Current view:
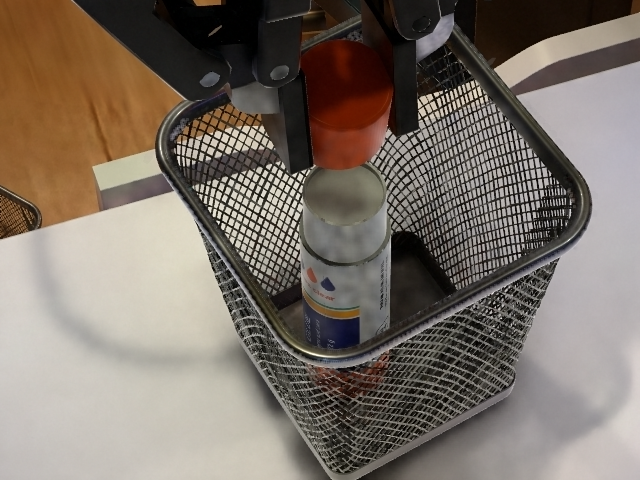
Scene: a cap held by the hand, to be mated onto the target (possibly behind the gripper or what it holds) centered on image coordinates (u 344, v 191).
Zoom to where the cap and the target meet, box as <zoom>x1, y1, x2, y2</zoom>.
<zoom>210, 0, 450, 240</zoom>
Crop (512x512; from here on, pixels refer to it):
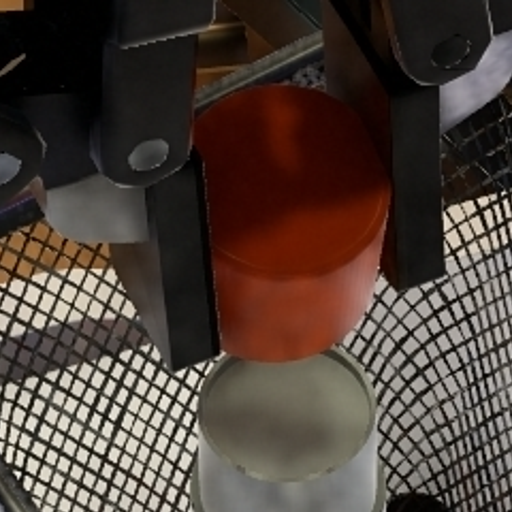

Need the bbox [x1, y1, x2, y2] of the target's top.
[196, 334, 376, 482]

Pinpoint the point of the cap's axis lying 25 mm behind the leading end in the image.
(282, 178)

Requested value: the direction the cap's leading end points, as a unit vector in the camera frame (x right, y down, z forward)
[-0.05, 0.38, 0.92]

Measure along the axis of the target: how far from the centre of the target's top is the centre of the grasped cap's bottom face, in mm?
25 mm

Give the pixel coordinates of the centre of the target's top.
(286, 407)

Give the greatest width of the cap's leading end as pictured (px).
214 px

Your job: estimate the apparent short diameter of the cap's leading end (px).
192 px

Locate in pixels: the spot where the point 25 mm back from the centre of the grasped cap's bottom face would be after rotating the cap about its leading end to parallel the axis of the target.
(267, 146)

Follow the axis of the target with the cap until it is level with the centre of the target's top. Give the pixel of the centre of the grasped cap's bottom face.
(272, 376)

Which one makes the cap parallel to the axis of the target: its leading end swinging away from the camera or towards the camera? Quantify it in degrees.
Towards, 11°

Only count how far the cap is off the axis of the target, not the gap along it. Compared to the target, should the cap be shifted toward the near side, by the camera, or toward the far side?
Toward the near side, 5 mm.

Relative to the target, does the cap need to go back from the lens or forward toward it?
Forward toward the lens, 5 mm.

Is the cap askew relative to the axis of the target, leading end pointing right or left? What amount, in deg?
Left, 4°
